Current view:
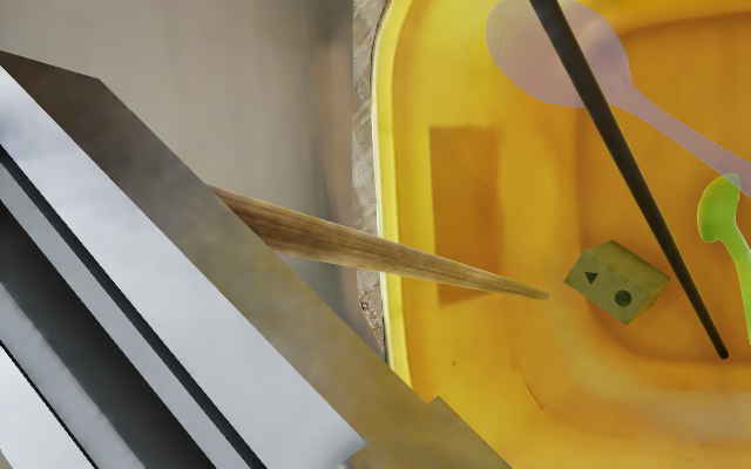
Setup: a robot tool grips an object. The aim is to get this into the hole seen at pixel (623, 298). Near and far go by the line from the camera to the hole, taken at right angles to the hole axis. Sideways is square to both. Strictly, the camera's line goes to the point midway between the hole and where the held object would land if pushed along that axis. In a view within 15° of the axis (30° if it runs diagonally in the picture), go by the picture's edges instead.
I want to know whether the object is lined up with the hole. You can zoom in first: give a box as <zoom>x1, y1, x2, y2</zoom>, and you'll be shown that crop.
<zoom>480, 200, 640, 360</zoom>
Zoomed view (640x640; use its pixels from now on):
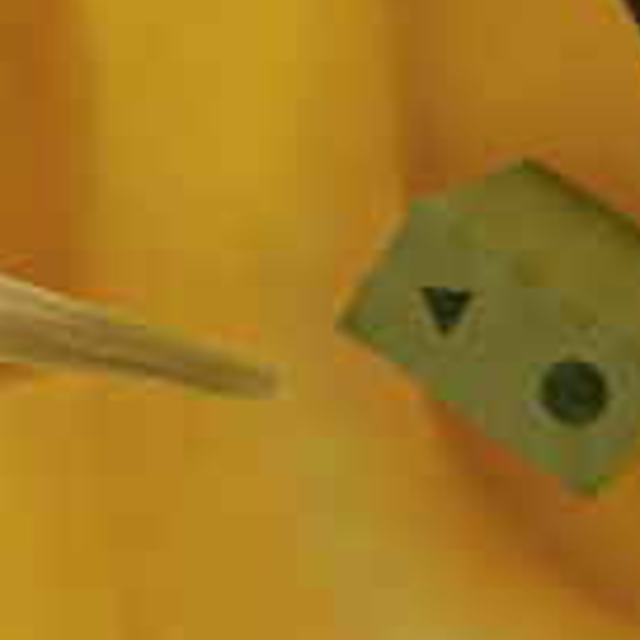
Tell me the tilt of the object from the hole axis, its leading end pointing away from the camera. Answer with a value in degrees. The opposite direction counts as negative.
10
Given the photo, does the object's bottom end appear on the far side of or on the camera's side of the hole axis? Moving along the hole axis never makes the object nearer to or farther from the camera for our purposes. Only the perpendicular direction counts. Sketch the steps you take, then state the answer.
Leading end at [260, 384], hole at [573, 392]
Gap along the axis ≈ 41.1 mm
Pushed straight in, it lands at [416, 311]
Its miss has a component of 94.6 px away from the camera
Scale that way ≈ 11.71 px/mm
Offset = 94.6 / 11.71 = 8.1 mm
=> far side
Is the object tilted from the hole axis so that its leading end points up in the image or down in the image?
down
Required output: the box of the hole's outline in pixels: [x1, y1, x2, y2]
[539, 359, 608, 426]
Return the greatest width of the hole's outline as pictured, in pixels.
71
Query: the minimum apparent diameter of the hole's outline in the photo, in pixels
66
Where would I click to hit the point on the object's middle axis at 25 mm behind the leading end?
[168, 361]
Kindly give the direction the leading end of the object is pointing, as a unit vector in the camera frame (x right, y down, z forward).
[0.42, 0.13, 0.90]
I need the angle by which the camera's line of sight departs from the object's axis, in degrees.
14
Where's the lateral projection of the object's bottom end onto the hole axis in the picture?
[436, 479]
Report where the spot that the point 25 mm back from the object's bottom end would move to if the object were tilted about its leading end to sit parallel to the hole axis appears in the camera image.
[142, 439]
